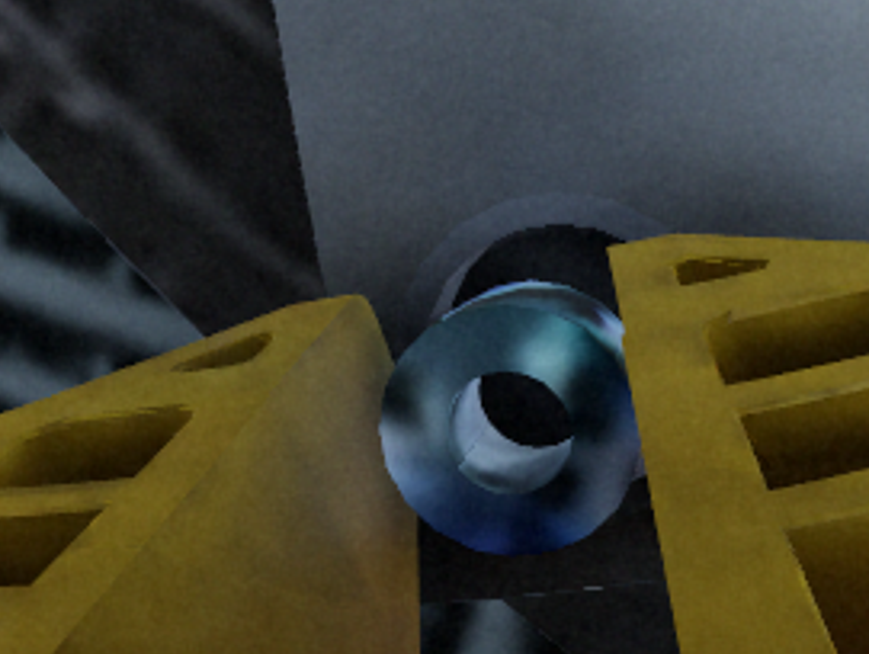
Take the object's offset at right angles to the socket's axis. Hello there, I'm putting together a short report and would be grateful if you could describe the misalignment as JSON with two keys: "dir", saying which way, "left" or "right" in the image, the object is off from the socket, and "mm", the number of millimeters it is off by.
{"dir": "left", "mm": 1.2}
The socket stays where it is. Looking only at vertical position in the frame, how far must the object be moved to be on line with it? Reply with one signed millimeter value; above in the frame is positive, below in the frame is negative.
+1.3 mm
